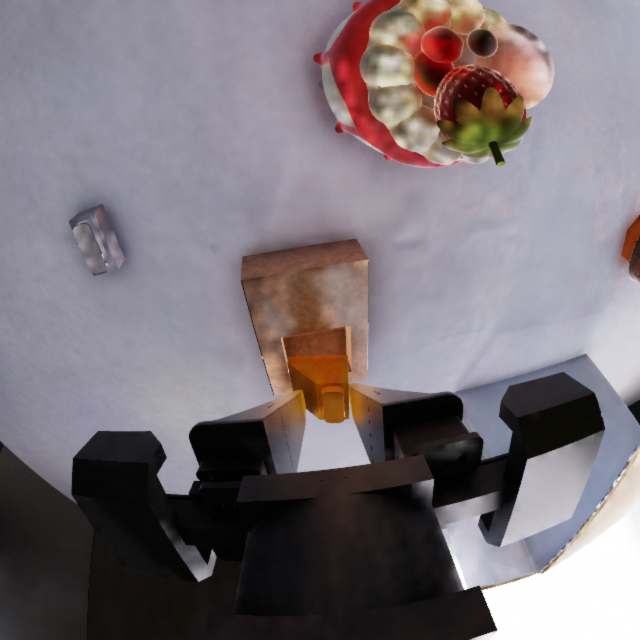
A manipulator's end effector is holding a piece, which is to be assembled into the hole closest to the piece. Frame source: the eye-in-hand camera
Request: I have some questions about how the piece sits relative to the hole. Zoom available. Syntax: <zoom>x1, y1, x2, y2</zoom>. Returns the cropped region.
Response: <zoom>260, 290, 400, 430</zoom>
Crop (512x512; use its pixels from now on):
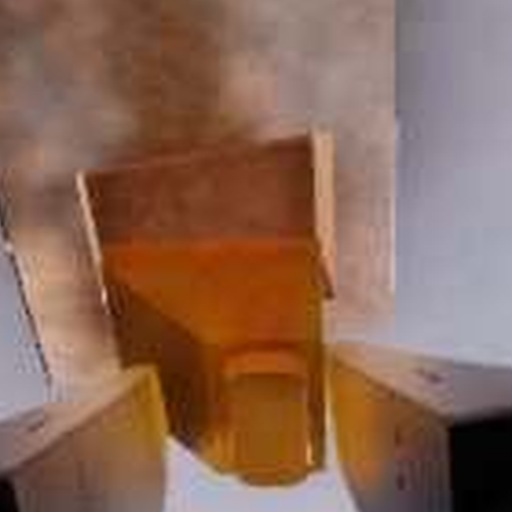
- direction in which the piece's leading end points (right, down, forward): [0.04, -0.62, 0.78]
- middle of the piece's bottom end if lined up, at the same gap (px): (219, 259)
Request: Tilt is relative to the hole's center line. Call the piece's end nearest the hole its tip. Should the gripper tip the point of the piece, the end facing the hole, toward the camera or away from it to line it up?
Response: Toward the camera
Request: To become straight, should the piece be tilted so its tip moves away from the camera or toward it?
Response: It should be tilted so its tip moves toward the camera.
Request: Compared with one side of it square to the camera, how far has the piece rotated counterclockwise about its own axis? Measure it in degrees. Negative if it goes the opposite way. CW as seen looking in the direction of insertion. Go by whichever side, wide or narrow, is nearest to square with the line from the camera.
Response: 6
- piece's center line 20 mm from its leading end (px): (213, 418)
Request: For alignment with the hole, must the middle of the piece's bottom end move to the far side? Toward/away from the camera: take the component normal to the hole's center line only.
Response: no
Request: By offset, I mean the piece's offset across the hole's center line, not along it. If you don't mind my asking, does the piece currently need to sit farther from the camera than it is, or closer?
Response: closer
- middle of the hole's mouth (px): (215, 241)
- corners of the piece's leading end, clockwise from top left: (101, 242), (321, 236), (325, 377), (129, 381)
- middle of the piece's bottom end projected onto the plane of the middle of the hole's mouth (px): (215, 296)
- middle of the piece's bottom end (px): (219, 314)
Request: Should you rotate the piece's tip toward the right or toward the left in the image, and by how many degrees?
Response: Toward the left, 11°
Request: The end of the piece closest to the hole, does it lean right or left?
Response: It leans right.
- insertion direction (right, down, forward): [-0.16, -0.62, 0.76]
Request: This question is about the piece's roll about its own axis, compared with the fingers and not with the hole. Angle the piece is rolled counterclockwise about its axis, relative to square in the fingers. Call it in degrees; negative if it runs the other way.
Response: -2
